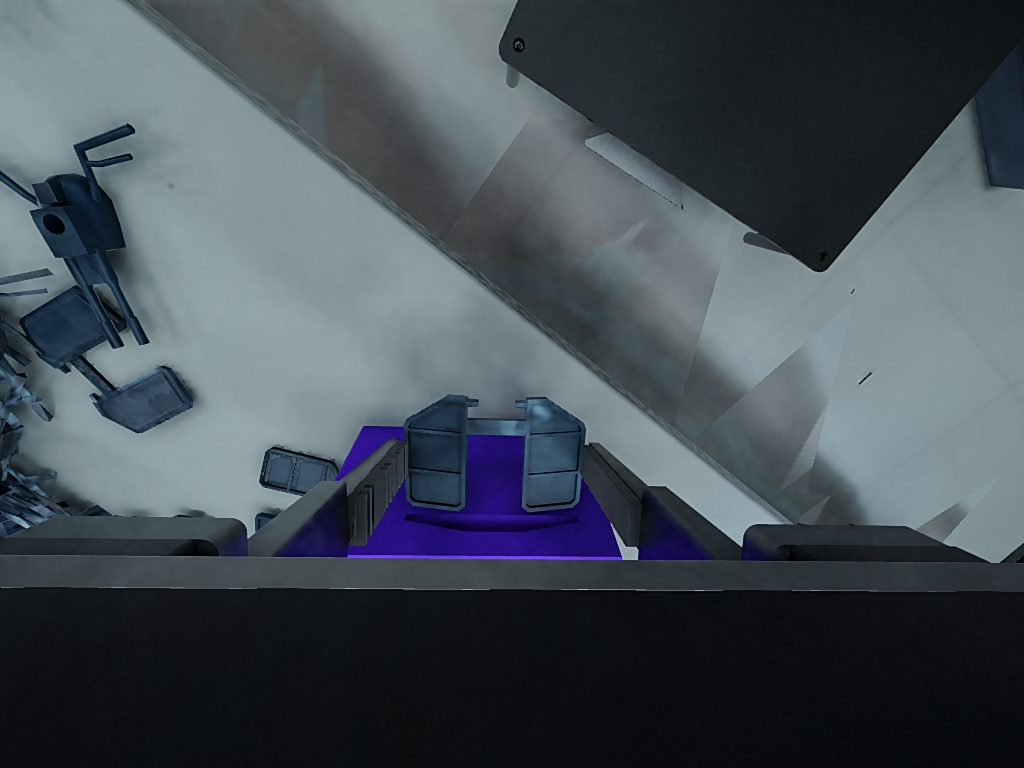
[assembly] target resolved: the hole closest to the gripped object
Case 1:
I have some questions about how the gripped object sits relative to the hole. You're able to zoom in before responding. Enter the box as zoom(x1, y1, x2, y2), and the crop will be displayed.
zoom(340, 270, 670, 600)
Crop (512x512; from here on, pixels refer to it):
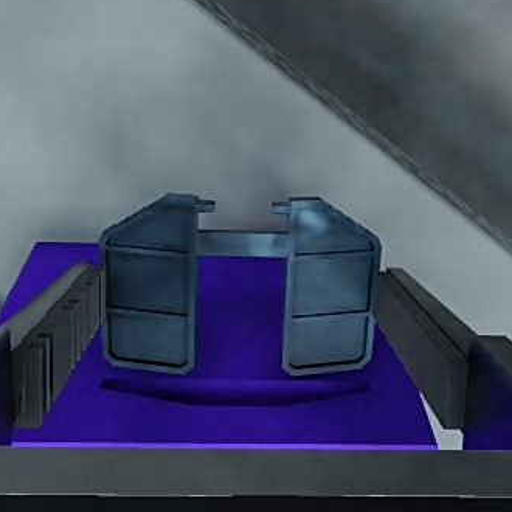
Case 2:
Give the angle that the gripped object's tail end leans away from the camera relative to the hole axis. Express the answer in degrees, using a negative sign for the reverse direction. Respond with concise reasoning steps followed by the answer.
Leading end at (237,368)
30 mm back along its center line: (241,251)
If it were straight, that would be at (241,262)
The difference has a component of 12.8 px away from the camera
At about 2.46 px/mm, that's 12.8 / 2.46 = 5.2 mm
Its tail end leans asin(5.2 / 30) = 10° that way, so its leading end points toward the camera
Answer: 10
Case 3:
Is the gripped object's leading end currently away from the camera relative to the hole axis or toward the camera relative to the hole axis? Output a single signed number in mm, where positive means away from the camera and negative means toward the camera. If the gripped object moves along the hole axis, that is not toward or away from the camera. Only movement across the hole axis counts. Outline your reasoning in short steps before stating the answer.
Leading end at (237,368), hole at (237,392)
Gap along the axis ≈ 5.3 mm
Pushed straight in, it lands at (237,384)
Its miss has a component of 7.6 px away from the camera
Scale that way ≈ 3.02 px/mm
Offset = 7.6 / 3.02 = 2.5 mm
Answer: 2.5
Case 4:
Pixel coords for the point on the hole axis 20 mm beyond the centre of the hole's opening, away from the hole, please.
(240,325)
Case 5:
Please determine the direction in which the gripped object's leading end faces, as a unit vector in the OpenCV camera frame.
[-0.04, 0.96, 0.27]
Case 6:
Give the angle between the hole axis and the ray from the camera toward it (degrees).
46
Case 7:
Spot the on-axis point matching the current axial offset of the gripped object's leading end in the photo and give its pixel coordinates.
(238,375)
